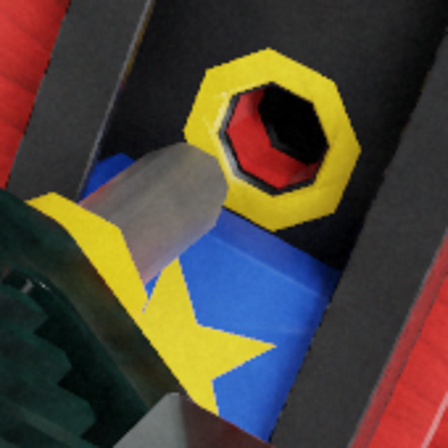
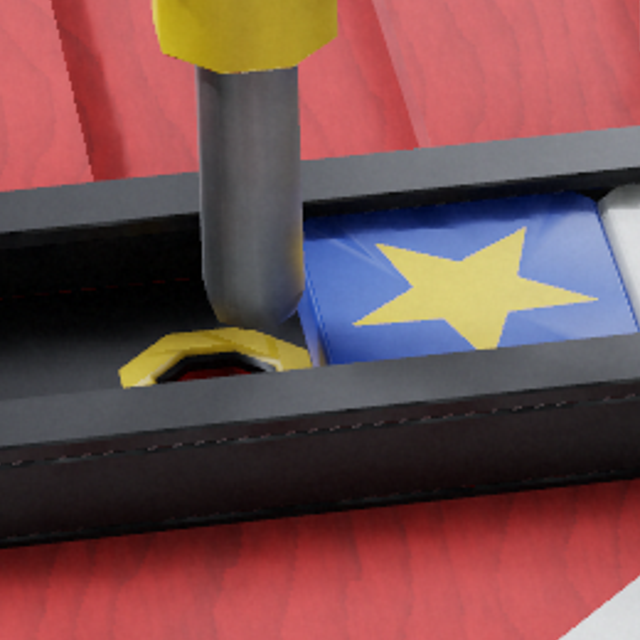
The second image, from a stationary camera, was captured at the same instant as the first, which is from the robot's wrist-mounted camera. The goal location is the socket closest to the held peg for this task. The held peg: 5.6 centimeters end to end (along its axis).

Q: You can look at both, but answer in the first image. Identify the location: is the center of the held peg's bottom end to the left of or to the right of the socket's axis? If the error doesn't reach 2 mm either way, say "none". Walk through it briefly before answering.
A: Leading end at (193, 179), socket at (270, 140)
Gap along the axis ≈ 9.7 mm
Pushed straight in, it lands at (231, 152)
Its miss has a component of 39.3 px to the left
Scale that way ≈ 9.09 px/mm
Offset = 39.3 / 9.09 = 4.3 mm
Final answer: Left
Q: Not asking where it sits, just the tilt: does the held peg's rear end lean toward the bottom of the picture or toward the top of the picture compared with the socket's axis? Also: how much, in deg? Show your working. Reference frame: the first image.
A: Leading end at (193, 179)
20 mm back along its center line: (108, 246)
If it were straight, that would be at (104, 243)
The difference has a component of 2.4 px toward the bottom of the picture
At about 10.21 px/mm, that's 2.4 / 10.21 = 0.2 mm
Its rear end leans asin(0.2 / 20) = 1° that way, so its leading end points toward the top of the picture
Final answer: Down, 1 degree
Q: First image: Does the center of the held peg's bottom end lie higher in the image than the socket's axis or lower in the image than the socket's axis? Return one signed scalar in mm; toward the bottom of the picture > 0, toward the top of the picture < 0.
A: 1.8
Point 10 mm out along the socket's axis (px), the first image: (232, 169)
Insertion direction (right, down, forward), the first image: [0.41, -0.30, 0.86]
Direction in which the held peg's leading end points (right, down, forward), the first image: [0.39, -0.31, 0.86]
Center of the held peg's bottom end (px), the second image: (254, 311)
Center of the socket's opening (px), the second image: (218, 381)
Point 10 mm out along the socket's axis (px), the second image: (215, 292)
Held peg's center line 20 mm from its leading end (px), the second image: (248, 125)
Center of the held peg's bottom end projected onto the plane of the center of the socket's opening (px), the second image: (258, 397)
